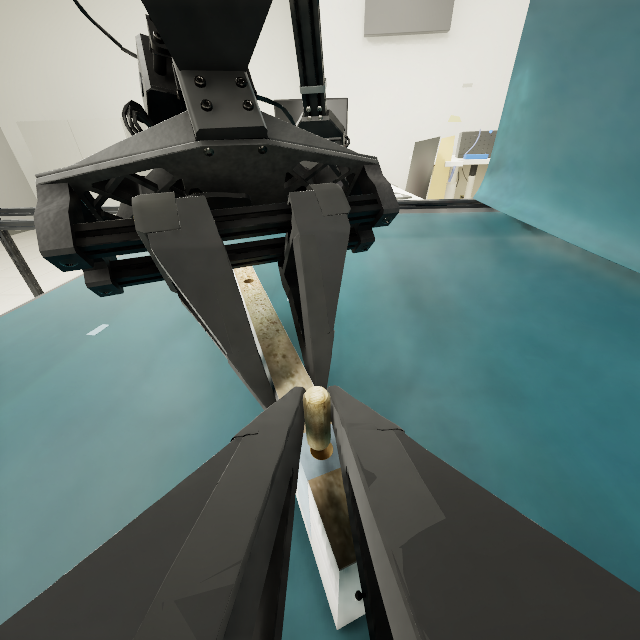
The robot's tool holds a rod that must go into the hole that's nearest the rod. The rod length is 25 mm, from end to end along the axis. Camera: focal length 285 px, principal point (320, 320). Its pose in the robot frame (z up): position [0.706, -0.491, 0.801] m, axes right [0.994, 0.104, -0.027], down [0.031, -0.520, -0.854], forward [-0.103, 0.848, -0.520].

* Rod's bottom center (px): (318, 441)
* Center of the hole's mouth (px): (321, 449)
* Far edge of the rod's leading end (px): (318, 430)
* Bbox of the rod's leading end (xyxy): [307, 430, 330, 452]
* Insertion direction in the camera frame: [0.03, 0.85, 0.52]
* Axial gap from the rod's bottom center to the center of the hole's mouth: 4.8 mm
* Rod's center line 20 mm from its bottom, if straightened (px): (317, 399)
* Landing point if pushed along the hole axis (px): (319, 450)

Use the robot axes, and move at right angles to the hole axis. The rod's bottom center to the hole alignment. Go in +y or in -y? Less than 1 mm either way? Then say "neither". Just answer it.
neither

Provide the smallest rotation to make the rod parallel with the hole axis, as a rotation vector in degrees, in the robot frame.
[-6, -1, 0]

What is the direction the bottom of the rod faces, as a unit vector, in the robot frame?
[-0.01, 0.11, -0.99]

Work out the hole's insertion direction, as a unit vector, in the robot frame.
[0.00, 0.00, -1.00]

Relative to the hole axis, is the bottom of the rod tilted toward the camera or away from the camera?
Away

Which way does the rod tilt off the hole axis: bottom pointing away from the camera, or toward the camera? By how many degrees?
Away, 6°
